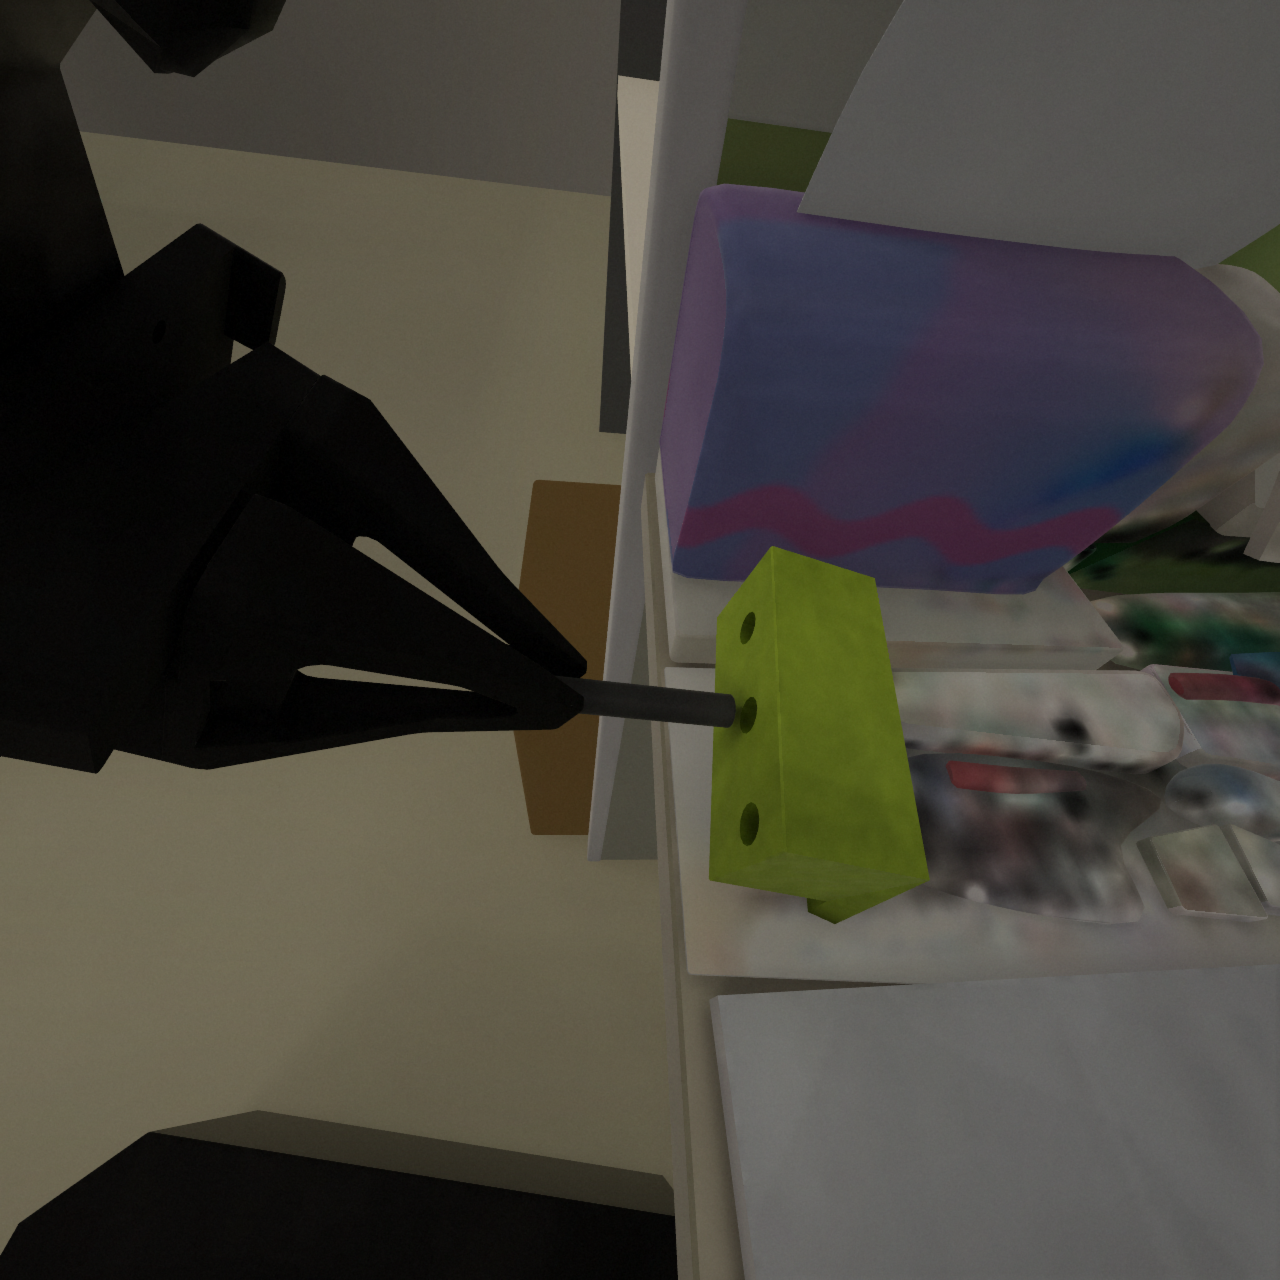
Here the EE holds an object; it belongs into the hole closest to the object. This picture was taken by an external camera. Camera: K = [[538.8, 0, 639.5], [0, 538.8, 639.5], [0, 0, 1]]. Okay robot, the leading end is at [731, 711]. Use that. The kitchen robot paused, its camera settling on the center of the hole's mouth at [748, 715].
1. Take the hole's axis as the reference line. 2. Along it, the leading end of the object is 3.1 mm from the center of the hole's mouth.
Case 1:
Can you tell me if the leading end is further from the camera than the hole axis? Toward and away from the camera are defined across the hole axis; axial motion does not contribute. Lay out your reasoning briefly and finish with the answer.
Leading end at [731, 711], hole at [748, 715]
Gap along the axis ≈ 3.1 mm
Pushed straight in, it lands at [741, 713]
Its miss has a component of 6.8 px further from the camera
Scale that way ≈ 1.53 px/mm
Offset = 6.8 / 1.53 = 4.4 mm
Answer: Yes
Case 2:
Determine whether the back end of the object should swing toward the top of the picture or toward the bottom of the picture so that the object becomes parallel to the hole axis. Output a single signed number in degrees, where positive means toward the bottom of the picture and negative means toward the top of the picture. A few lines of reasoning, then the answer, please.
Leading end at [731, 711]
30 mm back along its center line: [621, 700]
If it were straight, that would be at [625, 685]
The difference has a component of 15.4 px toward the bottom of the picture
At about 3.86 px/mm, that's 15.4 / 3.86 = 4.0 mm
Its back end leans asin(4.0 / 30) = 8° that way, so its leading end points toward the top of the picture
Answer: -8
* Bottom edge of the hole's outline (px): [744, 733]
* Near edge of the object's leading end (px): [736, 712]
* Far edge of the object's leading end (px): [725, 709]
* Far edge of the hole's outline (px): [740, 713]
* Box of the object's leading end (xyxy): [725, 694, 736, 728]
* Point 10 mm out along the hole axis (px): [713, 706]
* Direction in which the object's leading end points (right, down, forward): [0.98, 0.12, 0.16]
